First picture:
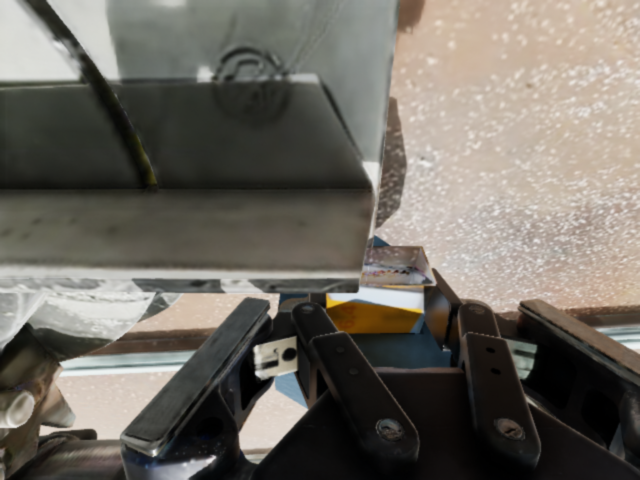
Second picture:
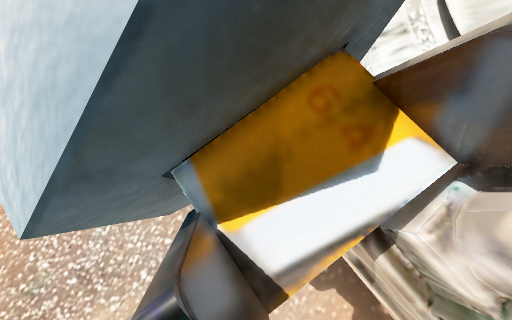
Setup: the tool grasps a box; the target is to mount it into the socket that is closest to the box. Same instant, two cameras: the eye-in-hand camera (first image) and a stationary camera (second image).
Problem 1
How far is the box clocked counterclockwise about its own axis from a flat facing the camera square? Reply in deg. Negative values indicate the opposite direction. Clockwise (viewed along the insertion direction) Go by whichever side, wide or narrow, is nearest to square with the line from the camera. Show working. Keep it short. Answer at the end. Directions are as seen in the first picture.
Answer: Across its leading end, its midline runs from (319, 312) to (413, 311)
Square to the camera, that would run from (320, 301) to (414, 323)
So it's rolled about 17° counterclockwise
Answer: 17
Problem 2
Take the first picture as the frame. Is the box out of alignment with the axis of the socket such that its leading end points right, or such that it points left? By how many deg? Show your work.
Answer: Leading end at (366, 312)
30 mm back along its center line: (374, 271)
If it were straight, that would be at (373, 268)
The difference has a component of 1.4 px right
At about 2.19 px/mm, that's 1.4 / 2.19 = 0.6 mm
Its back end leans asin(0.6 / 30) = 1° that way, so its leading end points left
Answer: 1 deg left
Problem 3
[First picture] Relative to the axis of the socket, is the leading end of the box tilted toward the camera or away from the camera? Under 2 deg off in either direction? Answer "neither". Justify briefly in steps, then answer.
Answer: If it were straight, the box would be seen about 42° from end-on
It's seen about 39° from end-on
Its back end leans 42 - 39 = 3° toward the camera, so its leading end points away from the camera
Answer: Away
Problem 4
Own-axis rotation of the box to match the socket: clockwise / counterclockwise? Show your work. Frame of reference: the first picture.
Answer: Across its leading end, its midline runs from (319, 312) to (413, 311)
Matched to the socket, that would run from (319, 310) to (413, 313)
So it's rolled about 2° counterclockwise
Answer: Clockwise
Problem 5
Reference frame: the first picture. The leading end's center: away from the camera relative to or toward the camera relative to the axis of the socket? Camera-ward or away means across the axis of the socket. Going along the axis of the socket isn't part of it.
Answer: Toward
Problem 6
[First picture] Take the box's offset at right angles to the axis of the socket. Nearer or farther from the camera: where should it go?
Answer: farther
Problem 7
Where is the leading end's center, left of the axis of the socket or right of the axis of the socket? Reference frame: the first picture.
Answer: Right
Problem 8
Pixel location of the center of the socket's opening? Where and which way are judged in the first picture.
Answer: (365, 309)
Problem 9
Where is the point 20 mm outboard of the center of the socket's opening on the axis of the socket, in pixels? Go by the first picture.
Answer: (370, 281)
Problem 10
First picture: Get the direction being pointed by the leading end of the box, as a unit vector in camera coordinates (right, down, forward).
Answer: [-0.04, 0.76, 0.65]
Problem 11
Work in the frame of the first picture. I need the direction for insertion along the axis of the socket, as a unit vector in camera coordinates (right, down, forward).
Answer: [-0.03, 0.80, 0.60]
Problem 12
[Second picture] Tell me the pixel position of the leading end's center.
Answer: (262, 127)
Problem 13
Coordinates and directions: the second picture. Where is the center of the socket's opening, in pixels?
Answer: (260, 127)
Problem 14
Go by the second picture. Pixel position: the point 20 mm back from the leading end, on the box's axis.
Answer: (307, 182)
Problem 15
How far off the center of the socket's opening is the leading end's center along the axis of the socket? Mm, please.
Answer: 1.0 mm
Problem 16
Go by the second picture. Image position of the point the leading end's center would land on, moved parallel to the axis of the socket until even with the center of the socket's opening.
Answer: (259, 124)
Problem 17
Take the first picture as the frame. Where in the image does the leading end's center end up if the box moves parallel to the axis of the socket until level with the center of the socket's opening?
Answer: (366, 313)
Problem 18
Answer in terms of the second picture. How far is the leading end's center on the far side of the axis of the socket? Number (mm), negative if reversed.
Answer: -2.6
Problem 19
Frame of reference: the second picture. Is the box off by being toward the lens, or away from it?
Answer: Toward the lens, 2.6 mm.
